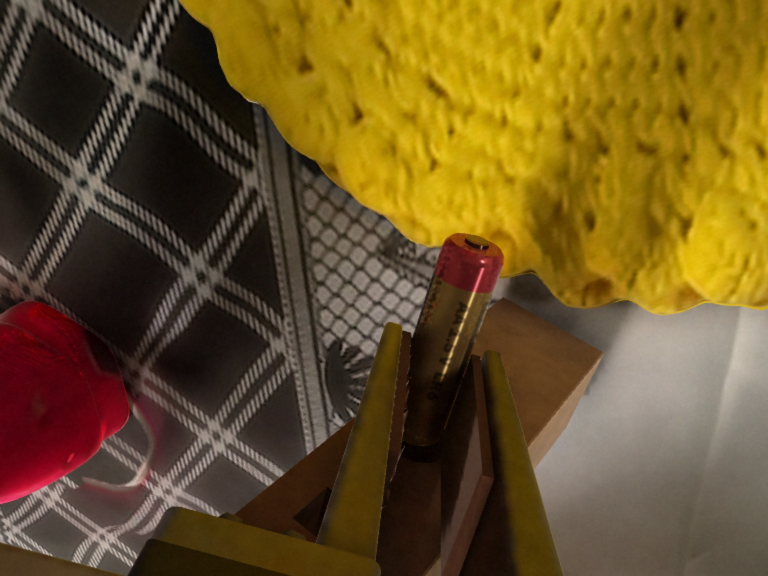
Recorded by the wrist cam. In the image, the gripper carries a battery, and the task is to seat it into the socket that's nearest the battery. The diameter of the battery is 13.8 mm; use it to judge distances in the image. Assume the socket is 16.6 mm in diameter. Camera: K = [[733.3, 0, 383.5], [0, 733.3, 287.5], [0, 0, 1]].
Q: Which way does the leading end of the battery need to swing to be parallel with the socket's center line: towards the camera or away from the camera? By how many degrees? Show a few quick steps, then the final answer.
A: Leading end at [412, 429]
50 mm back along its center line: [477, 240]
If it were straight, that would be at [474, 254]
The difference has a component of 16.8 px away from the camera
At about 2.2 px/mm, that's 16.8 / 2.2 = 7.6 mm
Its tail end leans asin(7.6 / 50) = 9° that way, so its leading end points towards the camera
=> away, 9 degrees
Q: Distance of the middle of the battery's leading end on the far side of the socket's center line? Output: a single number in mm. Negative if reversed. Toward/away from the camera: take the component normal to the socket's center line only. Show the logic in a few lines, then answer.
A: Leading end at [412, 429], socket at [417, 437]
Gap along the axis ≈ 4.4 mm
Pushed straight in, it lands at [408, 442]
Its miss has a component of 7.9 px towards the camera
Scale that way ≈ 2.82 px/mm
Offset = 7.9 / 2.82 = 2.8 mm
=> -2.8
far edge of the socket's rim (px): [424, 415]
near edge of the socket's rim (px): [409, 459]
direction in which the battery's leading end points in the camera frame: [-0.26, 0.88, 0.40]
